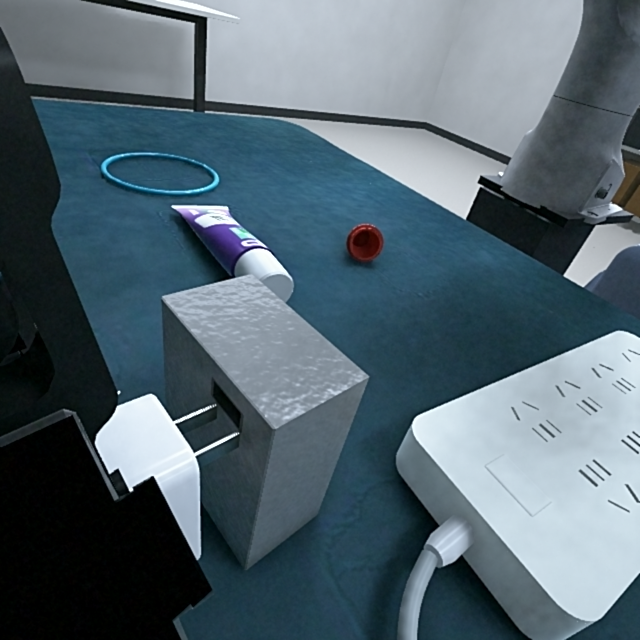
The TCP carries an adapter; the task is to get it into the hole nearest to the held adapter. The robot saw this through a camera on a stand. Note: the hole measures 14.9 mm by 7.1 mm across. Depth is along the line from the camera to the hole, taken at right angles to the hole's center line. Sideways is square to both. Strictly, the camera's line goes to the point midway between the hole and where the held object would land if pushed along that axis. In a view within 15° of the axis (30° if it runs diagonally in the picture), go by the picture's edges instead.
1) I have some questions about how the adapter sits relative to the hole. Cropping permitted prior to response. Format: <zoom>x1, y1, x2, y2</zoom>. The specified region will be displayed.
<zoom>120, 320, 310, 510</zoom>
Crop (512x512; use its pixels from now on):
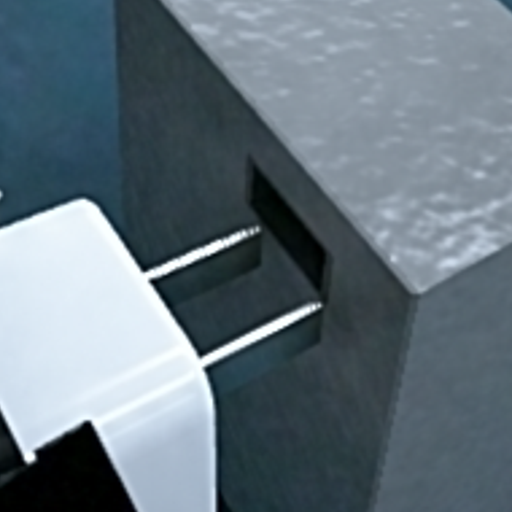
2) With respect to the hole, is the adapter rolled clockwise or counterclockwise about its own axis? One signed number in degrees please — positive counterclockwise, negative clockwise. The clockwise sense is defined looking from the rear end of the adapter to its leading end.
4
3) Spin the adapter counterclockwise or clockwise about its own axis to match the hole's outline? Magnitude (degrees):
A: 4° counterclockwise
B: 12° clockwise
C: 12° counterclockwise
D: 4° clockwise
D
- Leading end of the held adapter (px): [289, 280]
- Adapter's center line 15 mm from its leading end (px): [158, 343]
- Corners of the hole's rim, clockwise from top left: [253, 162], [326, 251], [321, 294], [250, 205]
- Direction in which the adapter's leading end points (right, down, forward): [0.75, -0.27, 0.61]
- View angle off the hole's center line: 68°
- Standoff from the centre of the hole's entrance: 1.6 mm
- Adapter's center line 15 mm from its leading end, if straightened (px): [159, 345]
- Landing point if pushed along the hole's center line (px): [302, 274]
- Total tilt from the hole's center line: 1°
